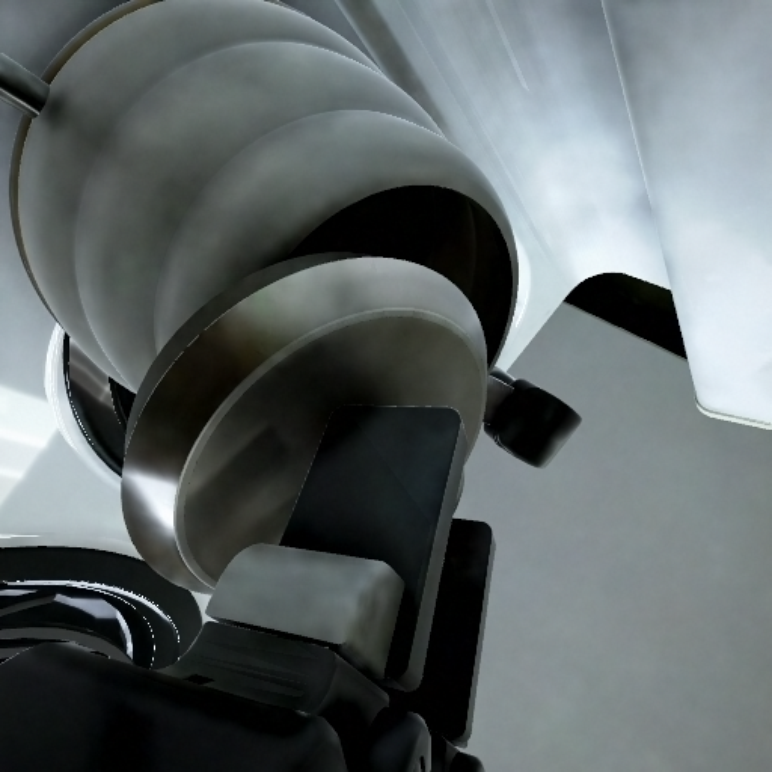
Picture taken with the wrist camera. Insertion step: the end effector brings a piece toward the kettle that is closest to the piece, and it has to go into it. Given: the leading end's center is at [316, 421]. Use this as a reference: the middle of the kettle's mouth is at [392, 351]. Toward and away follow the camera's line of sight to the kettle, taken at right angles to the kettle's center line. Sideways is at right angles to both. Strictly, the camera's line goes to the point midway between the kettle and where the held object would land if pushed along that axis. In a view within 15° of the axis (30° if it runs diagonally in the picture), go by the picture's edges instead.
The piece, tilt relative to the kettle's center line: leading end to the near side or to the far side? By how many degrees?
far side, 1 degree
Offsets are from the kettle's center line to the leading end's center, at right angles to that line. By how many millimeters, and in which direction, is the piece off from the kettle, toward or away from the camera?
8.0 mm toward the camera
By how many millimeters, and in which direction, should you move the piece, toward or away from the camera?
8.0 mm away from the camera
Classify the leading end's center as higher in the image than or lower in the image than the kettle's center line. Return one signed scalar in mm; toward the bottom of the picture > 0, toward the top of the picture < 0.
24.4
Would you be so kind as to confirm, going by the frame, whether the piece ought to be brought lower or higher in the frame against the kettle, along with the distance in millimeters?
Higher, 24.4 mm
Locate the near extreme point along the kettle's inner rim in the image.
[298, 239]
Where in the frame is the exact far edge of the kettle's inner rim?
[450, 419]
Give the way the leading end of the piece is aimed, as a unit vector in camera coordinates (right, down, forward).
[-0.55, -0.50, 0.66]
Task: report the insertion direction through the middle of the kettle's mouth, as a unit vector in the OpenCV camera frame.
[-0.56, -0.50, 0.66]
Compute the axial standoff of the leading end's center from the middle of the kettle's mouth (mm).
5.5 mm
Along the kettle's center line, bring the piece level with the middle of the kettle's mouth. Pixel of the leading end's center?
[305, 408]
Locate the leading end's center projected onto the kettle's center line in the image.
[406, 362]
